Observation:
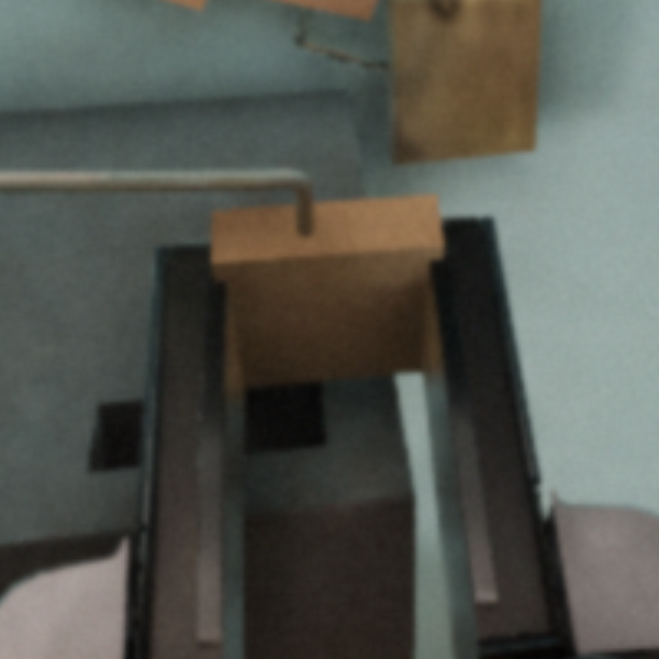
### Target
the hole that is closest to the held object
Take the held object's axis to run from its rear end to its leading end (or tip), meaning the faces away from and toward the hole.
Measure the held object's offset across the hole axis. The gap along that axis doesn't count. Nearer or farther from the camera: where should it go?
nearer
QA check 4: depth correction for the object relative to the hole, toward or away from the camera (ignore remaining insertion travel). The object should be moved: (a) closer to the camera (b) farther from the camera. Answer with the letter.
a
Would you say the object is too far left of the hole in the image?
No
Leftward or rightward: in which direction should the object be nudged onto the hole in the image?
Leftward
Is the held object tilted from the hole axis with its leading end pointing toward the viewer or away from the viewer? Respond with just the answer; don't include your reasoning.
away
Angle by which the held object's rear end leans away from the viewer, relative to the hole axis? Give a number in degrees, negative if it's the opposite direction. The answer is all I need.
-19.9
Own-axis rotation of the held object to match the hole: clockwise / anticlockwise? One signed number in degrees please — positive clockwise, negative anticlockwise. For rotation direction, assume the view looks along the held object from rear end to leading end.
-1.6
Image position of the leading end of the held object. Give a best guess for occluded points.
(331, 354)
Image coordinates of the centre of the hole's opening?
(210, 424)
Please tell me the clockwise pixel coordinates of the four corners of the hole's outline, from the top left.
(97, 404), (322, 380), (327, 445), (86, 473)
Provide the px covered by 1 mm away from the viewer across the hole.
7.5
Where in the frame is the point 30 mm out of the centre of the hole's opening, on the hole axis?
(190, 190)
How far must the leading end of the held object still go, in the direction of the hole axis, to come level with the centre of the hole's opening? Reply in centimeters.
0.6 cm
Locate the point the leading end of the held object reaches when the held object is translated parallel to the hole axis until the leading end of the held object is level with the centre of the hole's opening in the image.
(332, 400)
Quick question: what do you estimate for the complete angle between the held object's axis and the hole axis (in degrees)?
19.9
